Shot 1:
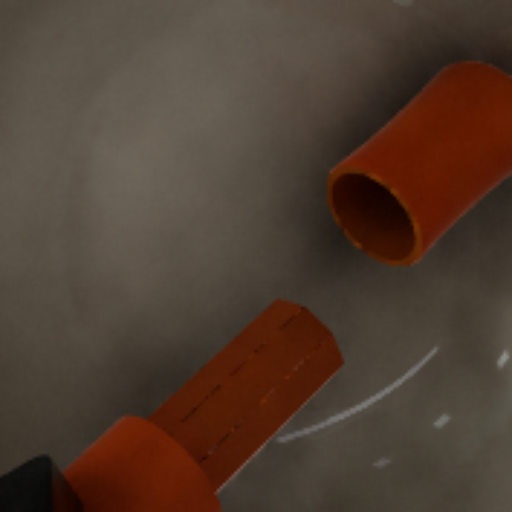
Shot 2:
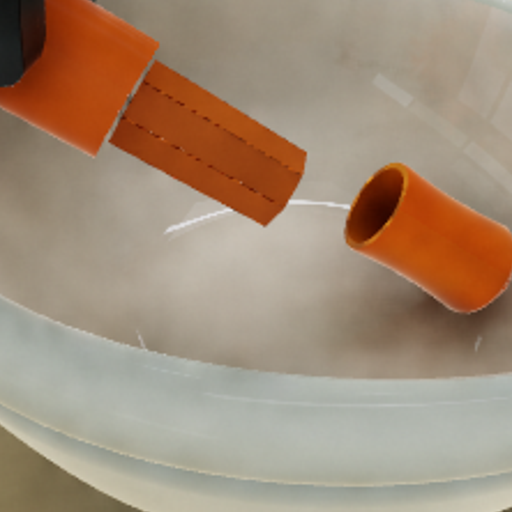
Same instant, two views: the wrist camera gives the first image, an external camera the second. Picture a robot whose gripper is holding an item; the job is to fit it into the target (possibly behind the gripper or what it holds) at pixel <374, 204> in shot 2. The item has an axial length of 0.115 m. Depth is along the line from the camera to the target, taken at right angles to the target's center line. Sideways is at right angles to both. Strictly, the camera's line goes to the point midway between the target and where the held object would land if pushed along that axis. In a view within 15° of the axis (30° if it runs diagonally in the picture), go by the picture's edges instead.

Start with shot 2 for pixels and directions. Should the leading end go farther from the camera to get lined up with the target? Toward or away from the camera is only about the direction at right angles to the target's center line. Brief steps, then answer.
Shot 2: leading end at [281, 187], target at [374, 204]
Shot 1: leading end at [305, 337], target at [372, 217]
Let g be the gap along the axis, d the offset away from shot 2's camera, and s the offset downward in shot 2
s ≈ 5.2 mm
In shot 2 it looks 13.6 mm out along the axis: 0.9 g + 0.44 d - 0.01 s = 13.6
In shot 1 it looks 5.9 mm across the axis (down is positive): -1.0 d + 0.04 s = 5.9
Solving: g = 18.0 mm, d = -5.7 mm
So: Yes
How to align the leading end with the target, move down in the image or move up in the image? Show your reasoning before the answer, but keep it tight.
Leading end at [281, 187], target at [374, 204]
Gap along the axis ≈ 18.1 mm
Pushed straight in, it lands at [372, 239]
Its miss has a component of 30.8 px down in the image
Scale that way ≈ 5.9 px/mm
Offset = 30.8 / 5.9 = 5.2 mm
So: Up
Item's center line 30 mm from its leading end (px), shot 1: [152, 485]
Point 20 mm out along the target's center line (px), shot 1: [279, 302]
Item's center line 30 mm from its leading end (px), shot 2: [109, 89]
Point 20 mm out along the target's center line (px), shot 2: [279, 147]
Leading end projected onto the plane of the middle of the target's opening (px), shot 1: [386, 260]
